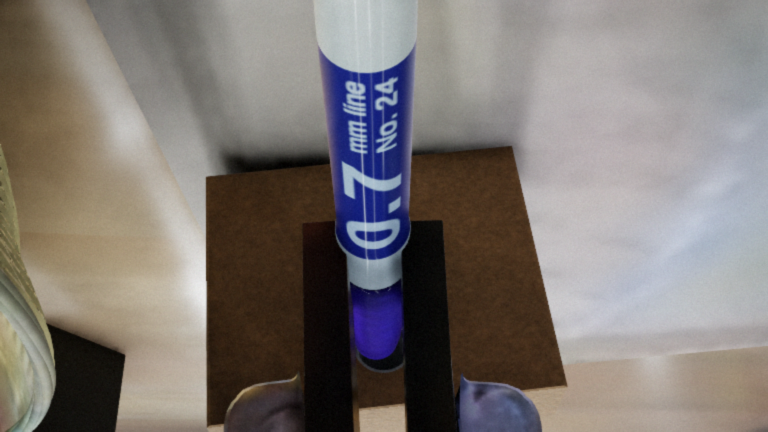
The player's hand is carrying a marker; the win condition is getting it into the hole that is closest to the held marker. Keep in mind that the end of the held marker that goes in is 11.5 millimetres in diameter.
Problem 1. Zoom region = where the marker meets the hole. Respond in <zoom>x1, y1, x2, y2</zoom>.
<zoom>250, 172, 510, 432</zoom>
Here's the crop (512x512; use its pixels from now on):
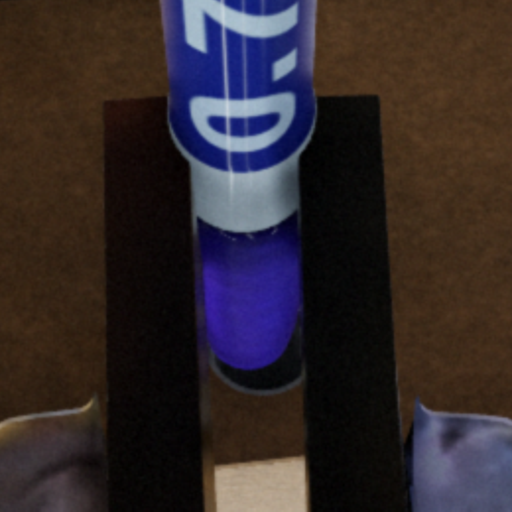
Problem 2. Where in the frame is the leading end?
(248, 328)
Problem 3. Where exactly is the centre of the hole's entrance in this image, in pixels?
(263, 339)
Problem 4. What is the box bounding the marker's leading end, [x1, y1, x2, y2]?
[204, 286, 292, 370]
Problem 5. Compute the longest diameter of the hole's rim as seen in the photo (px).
108 px
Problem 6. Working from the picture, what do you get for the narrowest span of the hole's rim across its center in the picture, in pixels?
100 px
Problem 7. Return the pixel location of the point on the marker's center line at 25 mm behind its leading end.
(246, 246)
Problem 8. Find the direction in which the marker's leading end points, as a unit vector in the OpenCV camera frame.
[0.00, 0.45, 0.90]
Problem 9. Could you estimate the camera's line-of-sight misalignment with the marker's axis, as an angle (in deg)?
18 deg
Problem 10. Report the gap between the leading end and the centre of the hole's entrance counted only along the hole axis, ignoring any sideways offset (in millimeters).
18 mm
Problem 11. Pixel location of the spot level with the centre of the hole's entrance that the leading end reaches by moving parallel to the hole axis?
(252, 386)
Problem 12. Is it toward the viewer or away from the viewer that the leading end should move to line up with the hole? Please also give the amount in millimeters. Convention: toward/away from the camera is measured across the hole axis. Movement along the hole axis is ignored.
away, 6 mm
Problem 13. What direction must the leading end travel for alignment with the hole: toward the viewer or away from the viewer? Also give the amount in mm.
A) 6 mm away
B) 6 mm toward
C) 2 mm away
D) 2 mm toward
A
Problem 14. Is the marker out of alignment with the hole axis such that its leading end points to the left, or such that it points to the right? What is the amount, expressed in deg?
left, 1 deg
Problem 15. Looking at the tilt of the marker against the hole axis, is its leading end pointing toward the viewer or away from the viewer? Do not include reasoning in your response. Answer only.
away
